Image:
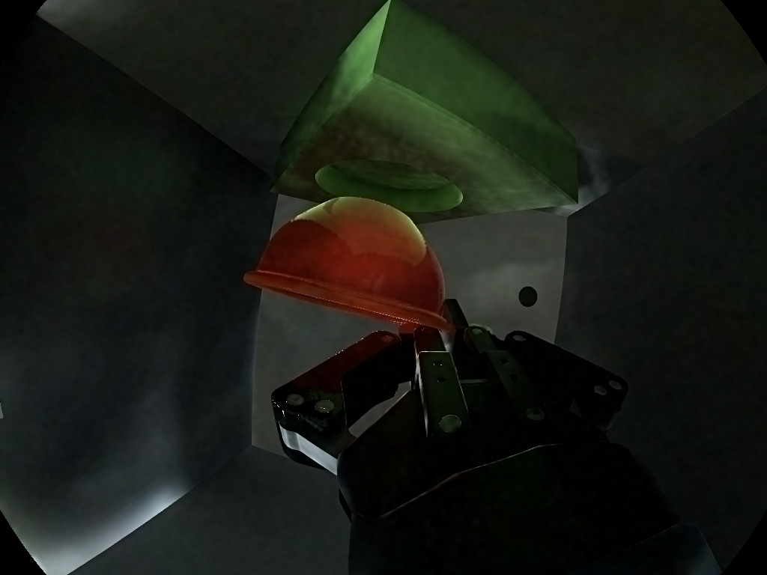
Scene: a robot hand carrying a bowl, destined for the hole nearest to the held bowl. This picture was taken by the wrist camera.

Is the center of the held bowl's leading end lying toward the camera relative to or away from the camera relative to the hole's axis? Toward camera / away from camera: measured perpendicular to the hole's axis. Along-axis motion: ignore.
away
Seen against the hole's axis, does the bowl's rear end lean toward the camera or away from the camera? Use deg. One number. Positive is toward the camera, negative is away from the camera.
+6.9
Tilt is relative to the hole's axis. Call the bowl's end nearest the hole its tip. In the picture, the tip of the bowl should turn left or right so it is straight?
left
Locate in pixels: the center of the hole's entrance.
(388, 190)
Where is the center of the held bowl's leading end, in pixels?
(369, 216)
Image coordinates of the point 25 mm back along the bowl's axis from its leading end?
(358, 259)
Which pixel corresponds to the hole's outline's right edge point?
(459, 204)
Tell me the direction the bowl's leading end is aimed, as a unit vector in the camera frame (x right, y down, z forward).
[0.23, -0.96, 0.13]
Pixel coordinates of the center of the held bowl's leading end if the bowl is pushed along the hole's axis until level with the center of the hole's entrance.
(373, 191)
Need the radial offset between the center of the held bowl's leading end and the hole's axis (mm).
9.2
